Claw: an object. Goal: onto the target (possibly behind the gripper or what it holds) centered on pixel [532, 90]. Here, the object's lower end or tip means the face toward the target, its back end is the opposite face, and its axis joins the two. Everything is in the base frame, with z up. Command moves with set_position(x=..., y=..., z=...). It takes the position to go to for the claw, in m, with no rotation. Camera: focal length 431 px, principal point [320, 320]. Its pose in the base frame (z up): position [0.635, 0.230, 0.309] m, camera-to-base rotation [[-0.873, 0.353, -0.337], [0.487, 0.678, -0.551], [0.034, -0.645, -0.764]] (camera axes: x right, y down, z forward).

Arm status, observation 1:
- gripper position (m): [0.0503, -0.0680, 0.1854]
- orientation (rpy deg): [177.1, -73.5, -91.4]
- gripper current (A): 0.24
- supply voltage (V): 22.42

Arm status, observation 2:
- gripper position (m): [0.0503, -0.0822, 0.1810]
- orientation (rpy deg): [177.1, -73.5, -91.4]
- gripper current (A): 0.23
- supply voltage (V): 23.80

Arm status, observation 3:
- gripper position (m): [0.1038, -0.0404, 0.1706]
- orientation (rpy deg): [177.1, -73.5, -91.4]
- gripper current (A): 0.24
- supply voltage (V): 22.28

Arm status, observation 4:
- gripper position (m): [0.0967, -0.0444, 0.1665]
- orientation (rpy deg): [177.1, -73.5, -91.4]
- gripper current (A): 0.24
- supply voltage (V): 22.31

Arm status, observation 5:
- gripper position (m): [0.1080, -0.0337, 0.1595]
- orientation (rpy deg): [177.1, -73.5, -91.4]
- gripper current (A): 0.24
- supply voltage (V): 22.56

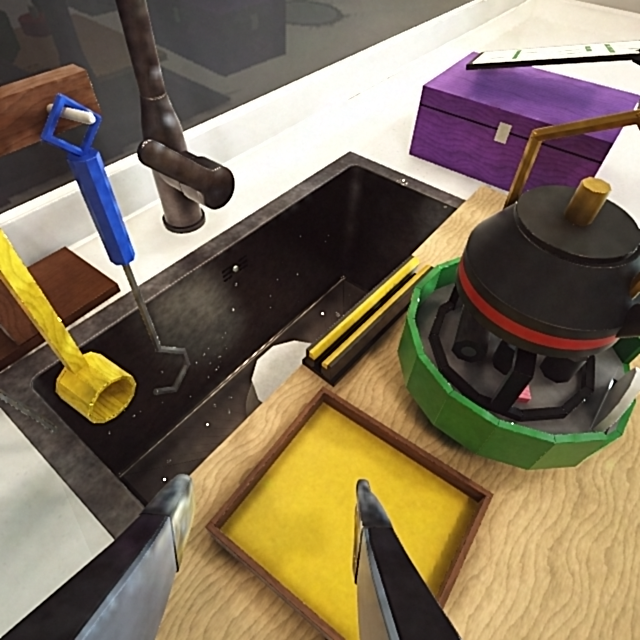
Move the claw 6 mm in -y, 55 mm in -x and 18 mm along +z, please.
set_position(x=0.0530, y=-0.0397, z=0.1775)
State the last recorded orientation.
[177.1, -73.5, -91.4]
